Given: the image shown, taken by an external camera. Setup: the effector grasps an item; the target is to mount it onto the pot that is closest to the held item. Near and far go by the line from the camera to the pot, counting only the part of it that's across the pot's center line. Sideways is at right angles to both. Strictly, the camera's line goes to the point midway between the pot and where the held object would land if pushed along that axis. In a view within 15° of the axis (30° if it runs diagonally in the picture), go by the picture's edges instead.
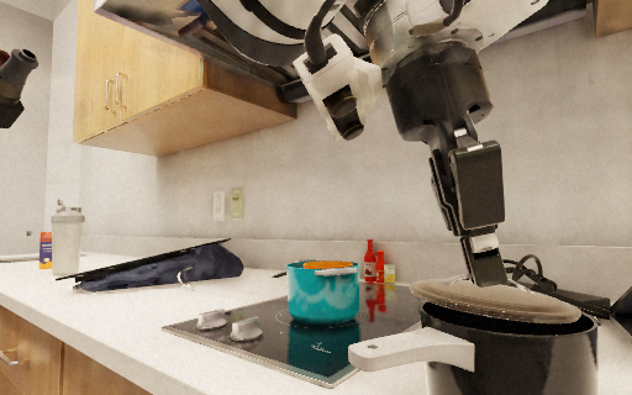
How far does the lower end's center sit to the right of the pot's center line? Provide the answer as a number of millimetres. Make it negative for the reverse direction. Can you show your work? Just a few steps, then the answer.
Lower end at [486, 301], pot at [499, 311]
Gap along the axis ≈ 7.2 mm
Pushed straight on, it lands at [486, 310]
Its miss has a component of 12.5 px to the left
Scale that way ≈ 1.5 px/mm
Offset = 12.5 / 1.5 = 8.3 mm
=> -8.3
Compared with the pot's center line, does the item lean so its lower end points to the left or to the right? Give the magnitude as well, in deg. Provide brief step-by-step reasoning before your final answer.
Lower end at [486, 301]
10 mm back along its center line: [487, 287]
If it were straight, that would be at [485, 287]
The difference has a component of 1.4 px to the right
At about 1.47 px/mm, that's 1.4 / 1.47 = 1.0 mm
Its rear end leans asin(1.0 / 10) = 6° that way, so its lower end points to the left
=> 6° left
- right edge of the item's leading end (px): [577, 315]
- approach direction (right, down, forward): [0.02, 1.00, -0.08]
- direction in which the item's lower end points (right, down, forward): [-0.08, 0.99, -0.07]
